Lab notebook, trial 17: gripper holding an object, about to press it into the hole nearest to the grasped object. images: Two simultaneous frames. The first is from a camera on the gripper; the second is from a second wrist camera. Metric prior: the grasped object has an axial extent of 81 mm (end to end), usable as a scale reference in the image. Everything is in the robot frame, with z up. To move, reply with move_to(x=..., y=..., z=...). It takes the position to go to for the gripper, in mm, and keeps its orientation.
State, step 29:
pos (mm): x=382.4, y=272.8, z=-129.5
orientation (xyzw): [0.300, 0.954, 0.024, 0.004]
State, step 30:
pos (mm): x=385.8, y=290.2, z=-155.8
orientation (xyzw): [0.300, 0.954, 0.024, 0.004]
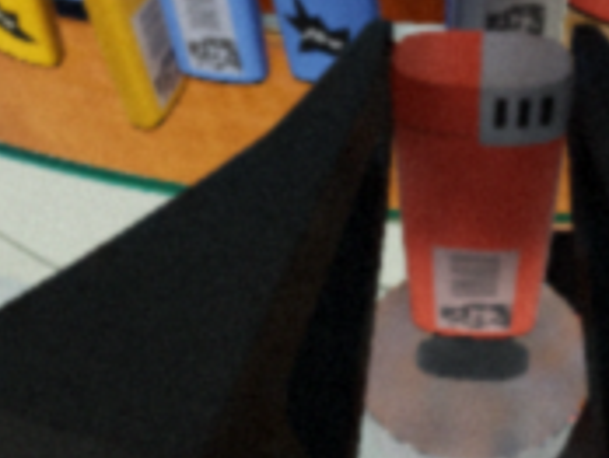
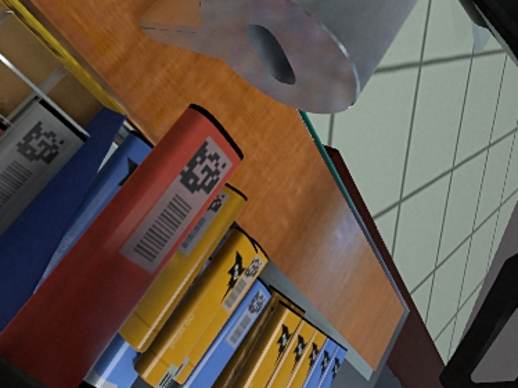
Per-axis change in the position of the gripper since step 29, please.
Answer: x=3.4, y=17.4, z=-26.3
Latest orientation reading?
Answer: [0.300, 0.954, 0.024, 0.004]
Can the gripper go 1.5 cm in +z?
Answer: move_to(x=385.8, y=290.2, z=-140.8)
